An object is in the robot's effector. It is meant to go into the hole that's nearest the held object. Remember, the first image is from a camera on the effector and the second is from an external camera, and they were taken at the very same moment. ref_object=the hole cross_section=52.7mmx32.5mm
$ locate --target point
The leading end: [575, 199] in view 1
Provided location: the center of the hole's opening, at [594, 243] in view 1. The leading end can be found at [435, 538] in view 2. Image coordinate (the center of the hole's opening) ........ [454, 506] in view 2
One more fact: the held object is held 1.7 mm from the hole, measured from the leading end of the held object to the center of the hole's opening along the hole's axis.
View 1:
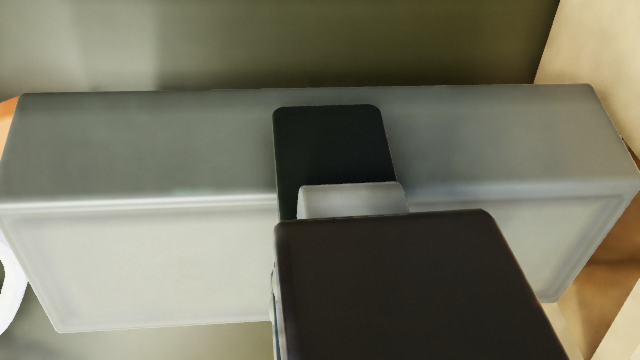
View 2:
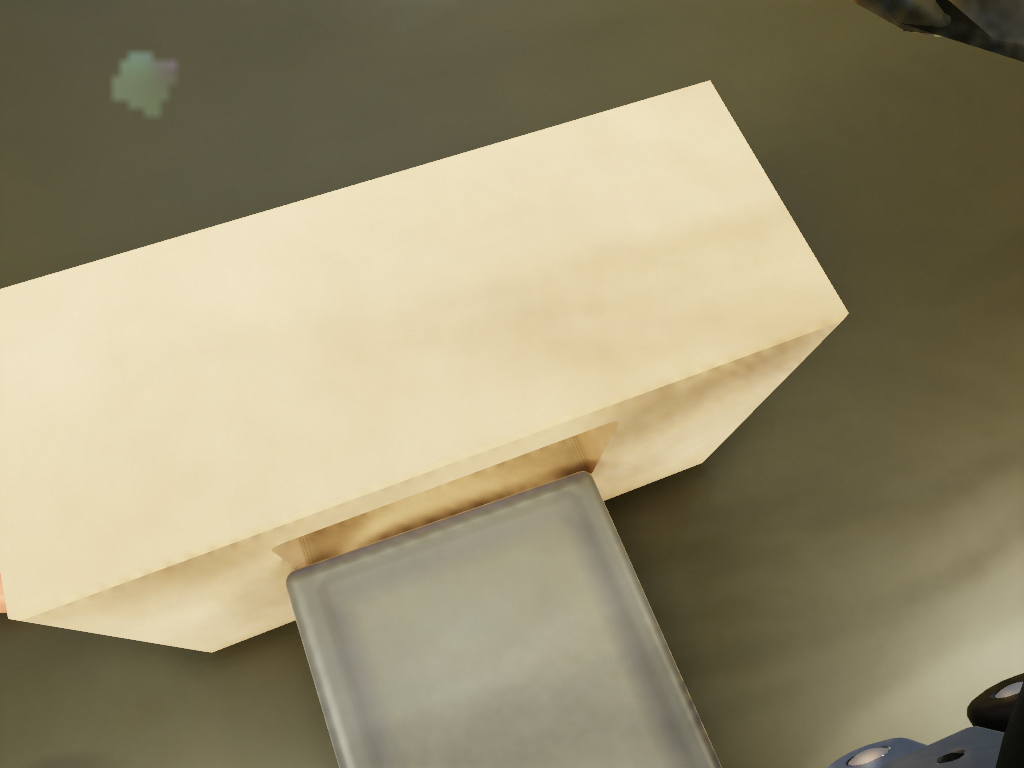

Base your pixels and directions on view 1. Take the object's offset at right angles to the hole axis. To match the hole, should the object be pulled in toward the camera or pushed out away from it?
Pulled in
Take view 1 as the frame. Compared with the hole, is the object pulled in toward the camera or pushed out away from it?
Pushed out
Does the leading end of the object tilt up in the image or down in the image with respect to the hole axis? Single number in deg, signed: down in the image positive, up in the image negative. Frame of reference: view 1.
0
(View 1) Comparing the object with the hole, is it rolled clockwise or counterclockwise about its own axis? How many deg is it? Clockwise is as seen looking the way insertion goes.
9° clockwise
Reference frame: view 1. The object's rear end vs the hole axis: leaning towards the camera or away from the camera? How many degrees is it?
0°
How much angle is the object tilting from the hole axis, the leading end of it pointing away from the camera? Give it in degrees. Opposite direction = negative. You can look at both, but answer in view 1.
0
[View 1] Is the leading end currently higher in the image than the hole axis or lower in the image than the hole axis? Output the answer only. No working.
higher
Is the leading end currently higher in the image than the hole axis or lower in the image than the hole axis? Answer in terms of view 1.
higher
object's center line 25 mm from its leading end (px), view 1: [476, 203]
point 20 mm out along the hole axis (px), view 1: [514, 247]
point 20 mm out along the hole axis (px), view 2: [500, 627]
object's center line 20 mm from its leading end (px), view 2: [477, 653]
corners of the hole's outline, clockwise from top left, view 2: [268, 548], [621, 418], [591, 475], [313, 580]
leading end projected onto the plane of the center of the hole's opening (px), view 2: [432, 528]
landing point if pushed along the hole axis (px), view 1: [581, 199]
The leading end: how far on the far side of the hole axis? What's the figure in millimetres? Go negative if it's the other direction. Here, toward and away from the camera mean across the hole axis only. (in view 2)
11
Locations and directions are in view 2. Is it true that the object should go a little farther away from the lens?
No
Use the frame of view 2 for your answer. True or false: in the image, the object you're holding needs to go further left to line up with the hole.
False
